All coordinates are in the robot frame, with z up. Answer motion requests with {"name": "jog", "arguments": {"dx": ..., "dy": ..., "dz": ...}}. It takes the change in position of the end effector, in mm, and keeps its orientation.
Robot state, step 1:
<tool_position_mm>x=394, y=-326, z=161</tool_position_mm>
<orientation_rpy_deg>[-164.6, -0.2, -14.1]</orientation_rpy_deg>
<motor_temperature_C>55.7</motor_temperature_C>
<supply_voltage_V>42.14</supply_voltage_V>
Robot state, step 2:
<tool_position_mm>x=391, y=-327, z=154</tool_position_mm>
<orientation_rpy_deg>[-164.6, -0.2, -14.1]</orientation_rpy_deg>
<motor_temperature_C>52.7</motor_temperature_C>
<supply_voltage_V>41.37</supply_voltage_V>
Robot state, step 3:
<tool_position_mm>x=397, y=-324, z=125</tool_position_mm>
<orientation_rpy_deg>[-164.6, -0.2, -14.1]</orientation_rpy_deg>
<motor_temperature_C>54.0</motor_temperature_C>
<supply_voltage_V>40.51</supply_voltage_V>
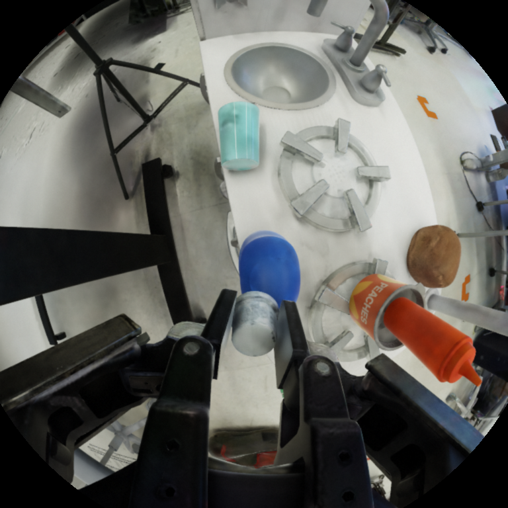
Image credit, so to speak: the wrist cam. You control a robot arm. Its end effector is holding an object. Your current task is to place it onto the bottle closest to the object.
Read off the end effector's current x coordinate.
397

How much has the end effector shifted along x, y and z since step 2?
x=6, y=3, z=-29

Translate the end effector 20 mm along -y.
{"name": "jog", "arguments": {"dx": 0, "dy": -20, "dz": 0}}

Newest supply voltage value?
40.51 V
